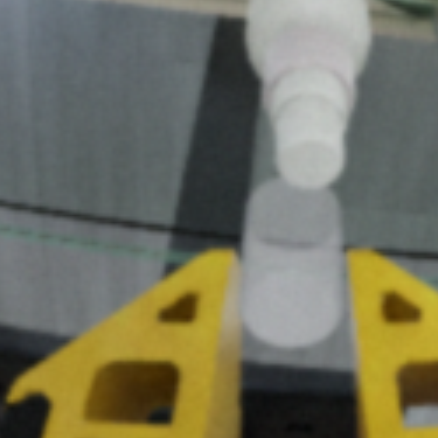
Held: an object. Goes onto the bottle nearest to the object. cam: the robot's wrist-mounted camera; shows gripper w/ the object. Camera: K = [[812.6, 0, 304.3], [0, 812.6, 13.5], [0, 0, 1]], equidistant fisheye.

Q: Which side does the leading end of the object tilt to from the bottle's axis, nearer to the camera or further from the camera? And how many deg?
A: 6° further

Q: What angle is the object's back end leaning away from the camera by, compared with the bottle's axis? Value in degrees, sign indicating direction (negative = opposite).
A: -6

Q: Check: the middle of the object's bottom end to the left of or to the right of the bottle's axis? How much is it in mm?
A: 3 mm left

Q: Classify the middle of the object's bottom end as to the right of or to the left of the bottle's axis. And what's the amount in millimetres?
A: 3 mm left

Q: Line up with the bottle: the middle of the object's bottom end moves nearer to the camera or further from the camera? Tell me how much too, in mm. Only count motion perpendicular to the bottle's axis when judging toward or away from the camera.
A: 2 mm nearer
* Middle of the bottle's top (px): (309, 164)
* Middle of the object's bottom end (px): (293, 214)
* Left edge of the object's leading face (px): (245, 213)
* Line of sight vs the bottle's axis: 39°
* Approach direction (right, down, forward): [0.01, -0.47, 0.88]
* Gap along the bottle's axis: 12 mm
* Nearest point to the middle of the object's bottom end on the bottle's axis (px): (309, 208)
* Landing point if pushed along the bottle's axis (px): (294, 171)
